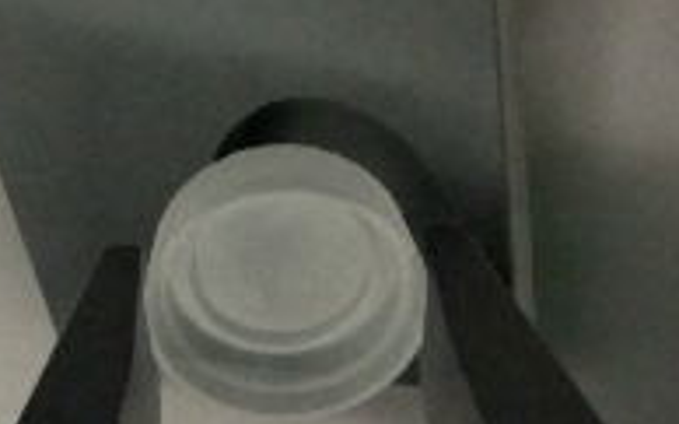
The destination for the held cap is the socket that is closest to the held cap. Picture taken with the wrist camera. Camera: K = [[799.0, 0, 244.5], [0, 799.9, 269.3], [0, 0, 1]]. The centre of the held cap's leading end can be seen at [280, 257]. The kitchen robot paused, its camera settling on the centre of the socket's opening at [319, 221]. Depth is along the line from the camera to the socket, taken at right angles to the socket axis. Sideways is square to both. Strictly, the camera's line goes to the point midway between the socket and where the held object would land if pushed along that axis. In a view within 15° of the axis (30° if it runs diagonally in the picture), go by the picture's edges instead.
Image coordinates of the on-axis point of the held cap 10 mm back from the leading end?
[285, 308]

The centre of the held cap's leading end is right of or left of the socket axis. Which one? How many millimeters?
Left, 1 mm

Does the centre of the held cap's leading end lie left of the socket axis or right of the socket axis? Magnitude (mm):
Left, 1 mm

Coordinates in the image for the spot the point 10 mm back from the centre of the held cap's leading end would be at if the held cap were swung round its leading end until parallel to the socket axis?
[241, 300]

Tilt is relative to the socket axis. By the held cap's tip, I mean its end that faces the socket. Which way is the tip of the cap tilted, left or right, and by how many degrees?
Left, 24 degrees

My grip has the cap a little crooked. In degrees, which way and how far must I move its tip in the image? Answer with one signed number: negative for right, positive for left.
-24°

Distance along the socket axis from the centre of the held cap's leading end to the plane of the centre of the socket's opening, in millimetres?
10 mm

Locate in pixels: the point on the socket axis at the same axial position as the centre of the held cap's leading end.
[285, 260]

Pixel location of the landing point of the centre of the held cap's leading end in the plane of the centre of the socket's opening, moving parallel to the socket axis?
[314, 218]

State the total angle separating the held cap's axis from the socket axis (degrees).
28°
